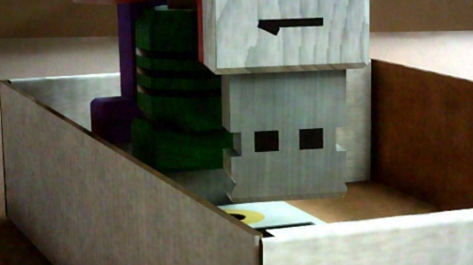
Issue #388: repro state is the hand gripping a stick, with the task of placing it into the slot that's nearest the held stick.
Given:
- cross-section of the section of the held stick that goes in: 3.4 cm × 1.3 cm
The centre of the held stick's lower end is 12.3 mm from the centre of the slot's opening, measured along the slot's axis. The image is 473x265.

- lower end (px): x=284, y=196
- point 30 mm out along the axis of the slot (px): x=257, y=136
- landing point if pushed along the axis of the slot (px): x=285, y=237

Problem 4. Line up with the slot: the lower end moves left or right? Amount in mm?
left, 7.7 mm

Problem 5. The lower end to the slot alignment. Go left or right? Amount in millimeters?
left, 7.7 mm

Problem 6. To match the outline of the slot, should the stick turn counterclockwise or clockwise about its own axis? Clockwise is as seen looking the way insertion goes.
counterclockwise

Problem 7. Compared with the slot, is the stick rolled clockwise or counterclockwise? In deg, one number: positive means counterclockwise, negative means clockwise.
-10

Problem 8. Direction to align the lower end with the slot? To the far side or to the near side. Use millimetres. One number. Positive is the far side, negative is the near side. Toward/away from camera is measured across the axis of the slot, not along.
2.2

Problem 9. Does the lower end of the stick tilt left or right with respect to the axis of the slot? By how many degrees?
0°

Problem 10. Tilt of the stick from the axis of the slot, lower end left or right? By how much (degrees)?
0°

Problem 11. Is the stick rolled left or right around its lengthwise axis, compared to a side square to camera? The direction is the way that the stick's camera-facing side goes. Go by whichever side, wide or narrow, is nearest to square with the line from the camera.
right
